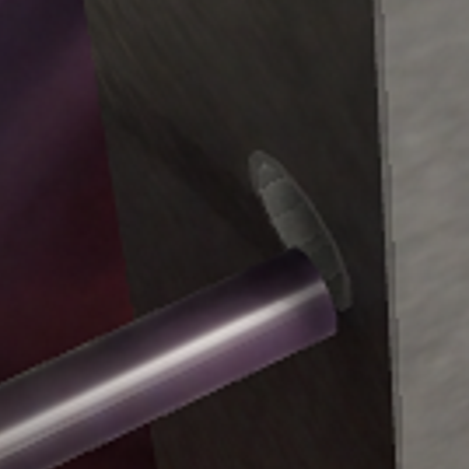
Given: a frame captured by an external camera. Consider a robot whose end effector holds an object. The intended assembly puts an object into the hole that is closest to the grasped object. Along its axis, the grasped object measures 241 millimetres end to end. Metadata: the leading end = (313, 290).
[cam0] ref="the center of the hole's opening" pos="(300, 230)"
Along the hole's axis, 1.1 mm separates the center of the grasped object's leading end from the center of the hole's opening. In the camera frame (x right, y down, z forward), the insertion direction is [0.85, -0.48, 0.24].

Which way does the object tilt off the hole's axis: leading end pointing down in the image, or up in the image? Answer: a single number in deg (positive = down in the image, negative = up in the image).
3.3

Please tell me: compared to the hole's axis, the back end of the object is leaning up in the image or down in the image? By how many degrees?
3.3° up

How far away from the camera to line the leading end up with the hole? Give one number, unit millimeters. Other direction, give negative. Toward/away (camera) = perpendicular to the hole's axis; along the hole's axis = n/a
-1
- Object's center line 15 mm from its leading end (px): (153, 371)
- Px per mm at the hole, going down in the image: 12.5
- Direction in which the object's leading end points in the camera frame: [0.87, -0.42, 0.26]
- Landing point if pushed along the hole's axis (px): (325, 283)
